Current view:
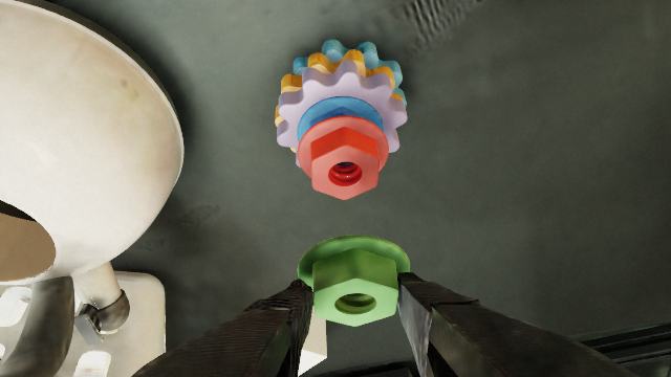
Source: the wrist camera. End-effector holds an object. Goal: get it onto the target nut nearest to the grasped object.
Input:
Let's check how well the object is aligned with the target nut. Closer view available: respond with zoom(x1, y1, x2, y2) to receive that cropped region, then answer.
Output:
zoom(230, 100, 470, 340)
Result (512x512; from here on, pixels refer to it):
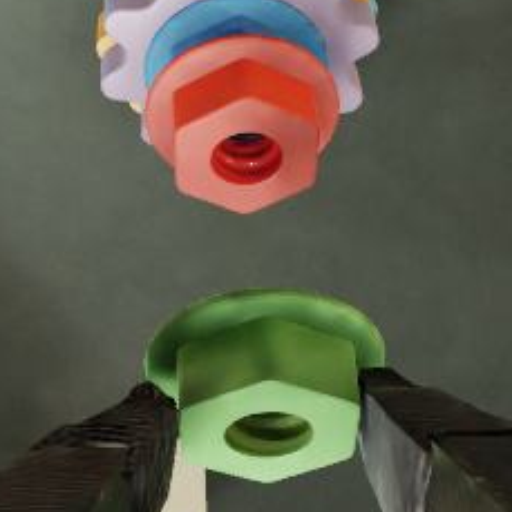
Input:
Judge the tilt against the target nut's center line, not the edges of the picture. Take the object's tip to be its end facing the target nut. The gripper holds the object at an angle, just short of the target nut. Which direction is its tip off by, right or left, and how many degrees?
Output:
Right, 2 degrees
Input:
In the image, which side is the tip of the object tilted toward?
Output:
Right
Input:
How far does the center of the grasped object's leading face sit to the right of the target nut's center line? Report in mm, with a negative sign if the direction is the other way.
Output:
-0.1
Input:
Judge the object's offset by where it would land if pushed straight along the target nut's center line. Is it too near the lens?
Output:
No
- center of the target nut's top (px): (246, 160)
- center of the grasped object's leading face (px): (264, 356)
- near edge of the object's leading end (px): (257, 283)
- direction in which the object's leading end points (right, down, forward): [-0.02, -0.73, 0.68]
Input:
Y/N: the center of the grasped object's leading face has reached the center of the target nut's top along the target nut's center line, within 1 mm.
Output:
no
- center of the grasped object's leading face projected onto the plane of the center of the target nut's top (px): (246, 167)
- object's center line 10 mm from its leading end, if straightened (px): (269, 415)
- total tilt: 2°
